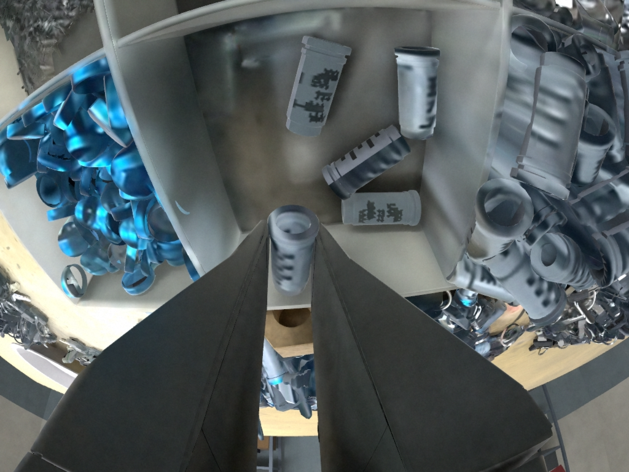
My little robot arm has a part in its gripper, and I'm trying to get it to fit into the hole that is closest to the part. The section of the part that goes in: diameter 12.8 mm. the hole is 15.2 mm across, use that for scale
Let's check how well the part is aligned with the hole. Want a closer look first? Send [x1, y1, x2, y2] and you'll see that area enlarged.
[230, 180, 410, 360]
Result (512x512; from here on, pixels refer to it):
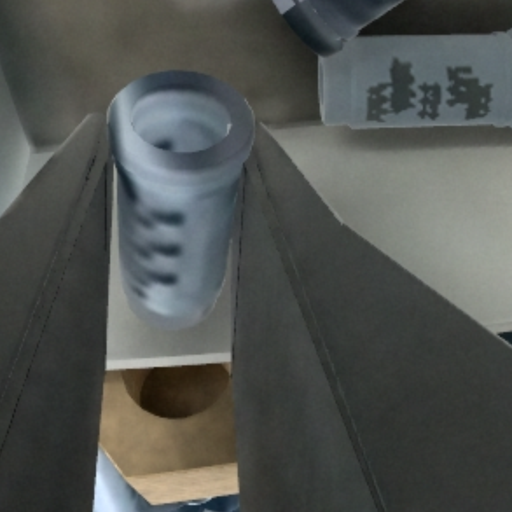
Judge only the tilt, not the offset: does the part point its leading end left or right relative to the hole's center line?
left
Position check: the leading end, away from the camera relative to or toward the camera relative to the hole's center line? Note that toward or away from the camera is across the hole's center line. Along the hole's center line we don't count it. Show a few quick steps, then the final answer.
Leading end at (171, 292), hole at (176, 364)
Gap along the axis ≈ 11.3 mm
Pushed straight in, it lands at (180, 324)
Its miss has a component of 37.4 px away from the camera
Scale that way ≈ 6.87 px/mm
Offset = 37.4 / 6.87 = 5.4 mm
So: away
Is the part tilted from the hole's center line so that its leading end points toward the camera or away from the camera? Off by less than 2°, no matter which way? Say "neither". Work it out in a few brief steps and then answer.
Leading end at (171, 292)
30 mm back along its center line: (181, 116)
If it were straight, that would be at (137, 167)
The difference has a component of 43.0 px away from the camera
At about 8.79 px/mm, that's 43.0 / 8.79 = 4.9 mm
Its tail end leans asin(4.9 / 30) = 9° that way, so its leading end points toward the camera
So: toward
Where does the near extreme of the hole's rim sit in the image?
(192, 416)
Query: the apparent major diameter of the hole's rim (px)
112 px
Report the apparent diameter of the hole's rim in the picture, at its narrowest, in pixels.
105 px
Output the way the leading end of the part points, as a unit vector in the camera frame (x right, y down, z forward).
[-0.10, 0.70, 0.71]
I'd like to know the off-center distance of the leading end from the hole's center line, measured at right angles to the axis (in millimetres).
5.9 mm
